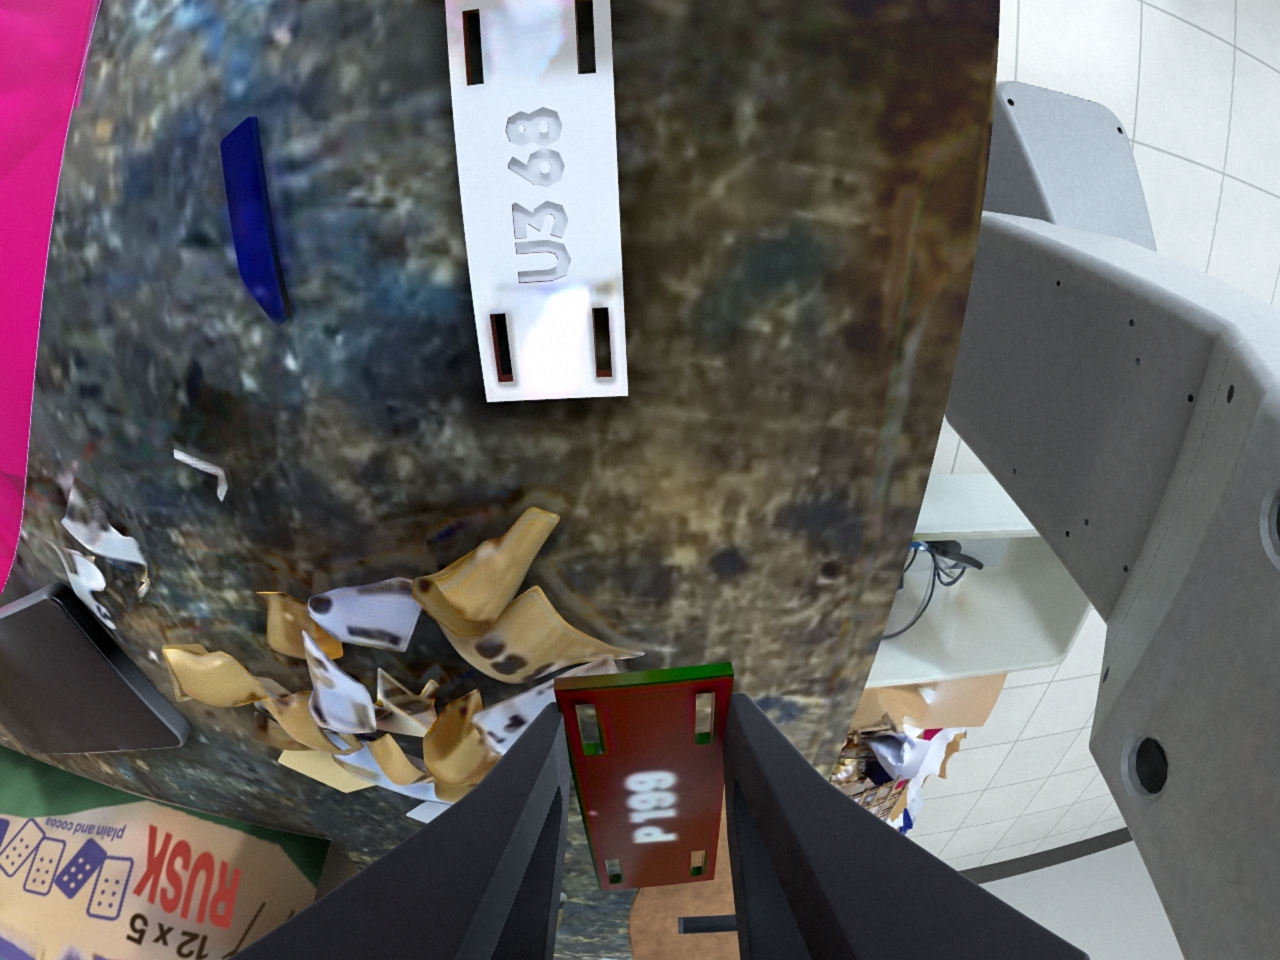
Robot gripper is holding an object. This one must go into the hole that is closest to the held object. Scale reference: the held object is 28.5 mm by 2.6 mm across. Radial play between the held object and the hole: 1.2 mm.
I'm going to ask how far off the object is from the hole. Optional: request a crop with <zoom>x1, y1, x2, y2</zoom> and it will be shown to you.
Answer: <zoom>450, 520, 890, 960</zoom>
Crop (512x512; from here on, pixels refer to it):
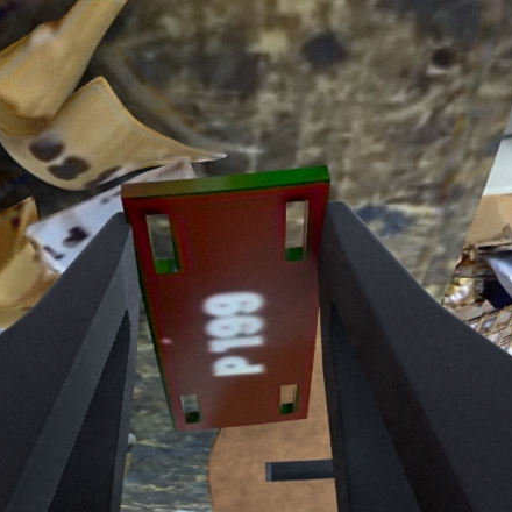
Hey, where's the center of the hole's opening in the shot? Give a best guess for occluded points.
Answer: (336, 468)
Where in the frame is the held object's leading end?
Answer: (240, 421)
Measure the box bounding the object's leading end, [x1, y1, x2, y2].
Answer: [173, 408, 307, 431]
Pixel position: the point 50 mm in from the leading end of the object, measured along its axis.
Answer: (232, 301)
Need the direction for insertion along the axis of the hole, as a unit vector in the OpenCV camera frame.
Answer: [0.06, 0.86, 0.51]
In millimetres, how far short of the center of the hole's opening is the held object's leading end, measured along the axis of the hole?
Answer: 23.1 mm
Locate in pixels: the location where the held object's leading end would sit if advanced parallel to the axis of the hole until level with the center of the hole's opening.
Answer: (244, 457)
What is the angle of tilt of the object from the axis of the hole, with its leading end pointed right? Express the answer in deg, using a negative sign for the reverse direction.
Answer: -1
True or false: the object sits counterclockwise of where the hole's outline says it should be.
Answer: True.
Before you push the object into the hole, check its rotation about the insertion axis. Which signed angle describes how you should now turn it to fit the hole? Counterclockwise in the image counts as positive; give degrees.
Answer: -6°
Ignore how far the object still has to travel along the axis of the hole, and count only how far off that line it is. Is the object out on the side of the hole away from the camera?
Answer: Yes
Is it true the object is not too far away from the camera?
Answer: No
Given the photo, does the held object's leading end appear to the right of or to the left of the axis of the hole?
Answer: Left
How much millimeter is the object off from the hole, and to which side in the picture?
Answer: 22.0 mm to the left
